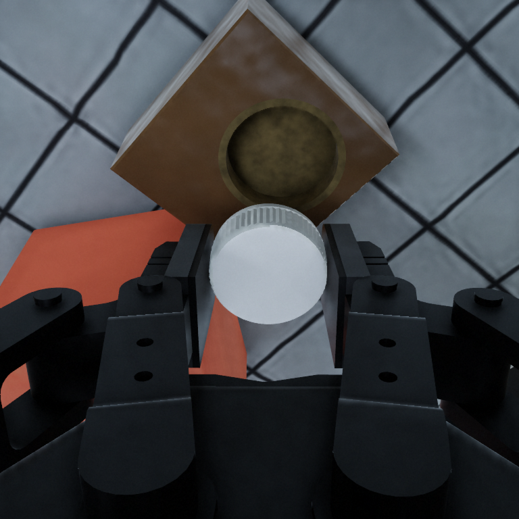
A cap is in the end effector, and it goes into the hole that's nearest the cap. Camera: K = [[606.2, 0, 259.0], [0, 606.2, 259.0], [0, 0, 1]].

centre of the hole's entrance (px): [282, 160]
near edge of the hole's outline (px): [281, 106]
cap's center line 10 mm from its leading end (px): [268, 273]
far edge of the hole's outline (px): [282, 208]
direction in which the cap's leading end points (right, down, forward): [0.01, -0.48, 0.88]
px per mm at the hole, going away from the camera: 3.3
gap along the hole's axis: 21.1 mm
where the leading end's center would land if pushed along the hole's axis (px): [268, 212]
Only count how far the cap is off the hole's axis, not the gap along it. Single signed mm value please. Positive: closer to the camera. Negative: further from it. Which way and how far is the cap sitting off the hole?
-16.6
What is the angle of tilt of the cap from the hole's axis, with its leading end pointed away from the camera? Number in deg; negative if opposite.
6
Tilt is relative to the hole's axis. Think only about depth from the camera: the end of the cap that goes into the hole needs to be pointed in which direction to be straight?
Toward the camera
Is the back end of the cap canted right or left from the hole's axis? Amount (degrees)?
0 degrees
